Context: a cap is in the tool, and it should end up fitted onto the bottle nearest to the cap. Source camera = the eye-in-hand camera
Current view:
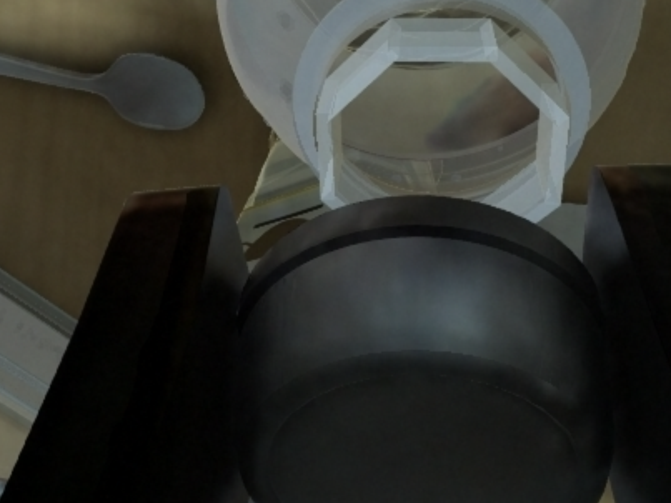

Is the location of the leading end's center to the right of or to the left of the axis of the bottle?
Left
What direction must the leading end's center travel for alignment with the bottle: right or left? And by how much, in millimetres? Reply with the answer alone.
Right, 2.4 mm
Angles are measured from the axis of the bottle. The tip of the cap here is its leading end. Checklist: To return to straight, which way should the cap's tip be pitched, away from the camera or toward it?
The tip should be pitched 5° away from the camera.
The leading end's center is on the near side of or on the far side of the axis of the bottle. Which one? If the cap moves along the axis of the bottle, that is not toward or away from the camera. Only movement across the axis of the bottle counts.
Far side
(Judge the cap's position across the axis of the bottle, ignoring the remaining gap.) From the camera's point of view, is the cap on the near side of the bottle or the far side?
The far side.
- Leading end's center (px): (418, 338)
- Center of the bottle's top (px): (440, 161)
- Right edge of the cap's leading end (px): (607, 338)
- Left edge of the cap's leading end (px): (236, 339)
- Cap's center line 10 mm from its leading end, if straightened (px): (418, 450)
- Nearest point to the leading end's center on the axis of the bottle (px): (446, 255)
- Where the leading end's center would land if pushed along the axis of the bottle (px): (417, 235)
